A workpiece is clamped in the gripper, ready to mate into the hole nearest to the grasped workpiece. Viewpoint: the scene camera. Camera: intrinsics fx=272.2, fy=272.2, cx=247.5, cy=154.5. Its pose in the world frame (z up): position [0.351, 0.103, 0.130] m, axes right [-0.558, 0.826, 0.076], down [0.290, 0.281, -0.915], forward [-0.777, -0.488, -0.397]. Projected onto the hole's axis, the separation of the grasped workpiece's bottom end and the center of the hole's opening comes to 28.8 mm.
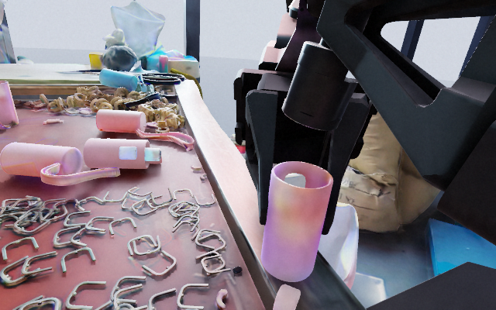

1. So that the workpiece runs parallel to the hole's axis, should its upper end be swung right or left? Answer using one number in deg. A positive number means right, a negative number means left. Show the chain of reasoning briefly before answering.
Lower end at (308, 118)
20 mm back along its center line: (325, 76)
If it were straight, that would be at (316, 74)
The difference has a component of 9.3 px right
At about 2.32 px/mm, that's 9.3 / 2.32 = 4.0 mm
Its upper end leans asin(4.0 / 20) = 12° that way, so its lower end points left
So: -12
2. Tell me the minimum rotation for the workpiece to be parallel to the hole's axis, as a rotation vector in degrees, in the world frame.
[12, 2, 0]
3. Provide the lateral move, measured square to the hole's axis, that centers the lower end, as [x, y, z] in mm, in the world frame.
[0.6, 1.6, 0.0]
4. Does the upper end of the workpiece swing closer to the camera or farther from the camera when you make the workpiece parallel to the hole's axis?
farther
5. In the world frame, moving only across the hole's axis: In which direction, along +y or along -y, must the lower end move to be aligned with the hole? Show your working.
Move right ≈ 1.3 mm, along [-0.34, 0.94, 0.00]
Move farther from the camera ≈ -1.1 mm, along [-0.94, -0.34, 0.00]
y: 1.3 × 0.94 + -1.1 × -0.34 = 1.6 mm
So: +y
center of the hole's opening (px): (302, 173)
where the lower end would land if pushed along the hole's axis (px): (299, 172)
